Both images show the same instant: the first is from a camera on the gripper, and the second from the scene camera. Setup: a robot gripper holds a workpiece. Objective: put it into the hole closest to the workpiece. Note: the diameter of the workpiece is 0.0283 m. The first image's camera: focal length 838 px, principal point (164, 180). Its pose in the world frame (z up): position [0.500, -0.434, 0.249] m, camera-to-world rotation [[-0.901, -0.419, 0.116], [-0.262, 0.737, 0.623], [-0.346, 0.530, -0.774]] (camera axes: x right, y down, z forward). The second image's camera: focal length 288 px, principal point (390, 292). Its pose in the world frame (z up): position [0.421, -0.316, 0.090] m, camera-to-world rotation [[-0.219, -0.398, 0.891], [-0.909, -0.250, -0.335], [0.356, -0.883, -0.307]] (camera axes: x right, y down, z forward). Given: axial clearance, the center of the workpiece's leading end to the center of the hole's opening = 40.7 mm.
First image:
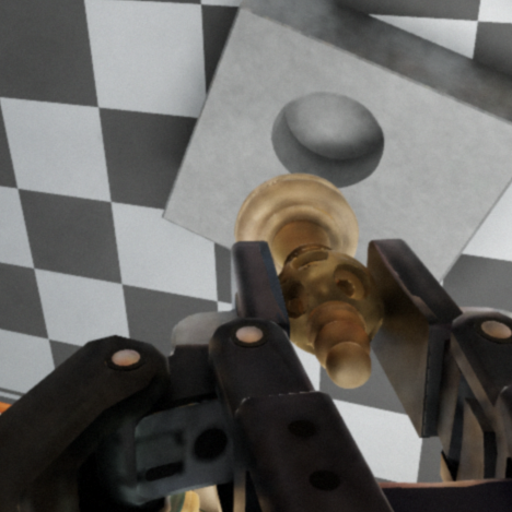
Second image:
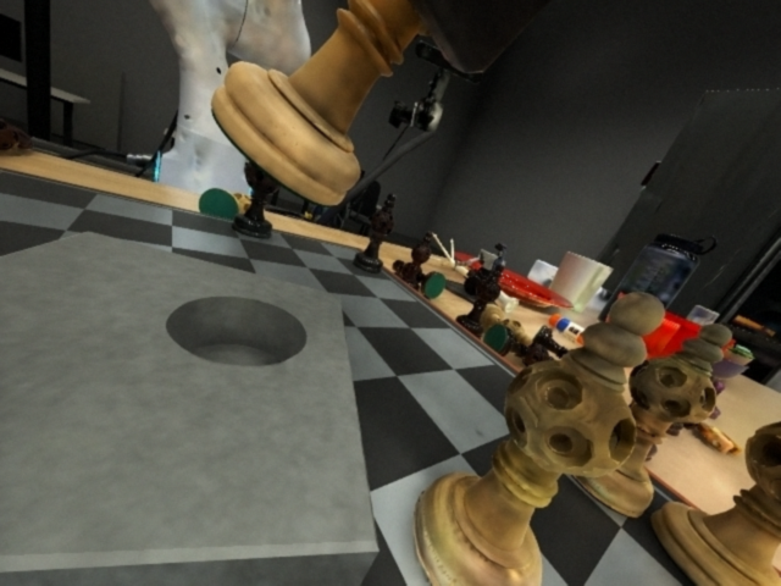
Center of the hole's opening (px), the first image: (326, 141)
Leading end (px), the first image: (292, 226)
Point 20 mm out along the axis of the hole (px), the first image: (311, 179)
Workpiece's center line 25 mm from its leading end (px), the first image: (307, 269)
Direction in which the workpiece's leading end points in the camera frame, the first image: [0.02, -0.32, 0.95]
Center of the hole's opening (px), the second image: (245, 326)
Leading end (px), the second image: (281, 158)
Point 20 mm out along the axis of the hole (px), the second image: (262, 252)
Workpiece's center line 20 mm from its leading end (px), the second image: (343, 71)
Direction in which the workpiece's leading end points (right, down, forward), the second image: [-0.69, 0.62, 0.36]
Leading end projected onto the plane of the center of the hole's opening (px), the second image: (242, 325)
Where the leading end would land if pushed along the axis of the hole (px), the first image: (326, 142)

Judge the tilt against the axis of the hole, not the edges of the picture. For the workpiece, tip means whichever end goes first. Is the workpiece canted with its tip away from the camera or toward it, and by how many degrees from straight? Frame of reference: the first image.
Tip away from the camera, 20°

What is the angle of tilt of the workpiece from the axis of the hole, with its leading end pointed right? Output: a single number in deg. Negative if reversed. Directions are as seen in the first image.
-15

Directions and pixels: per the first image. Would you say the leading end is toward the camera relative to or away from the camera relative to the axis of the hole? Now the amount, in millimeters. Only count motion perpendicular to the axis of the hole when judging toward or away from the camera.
0 mm
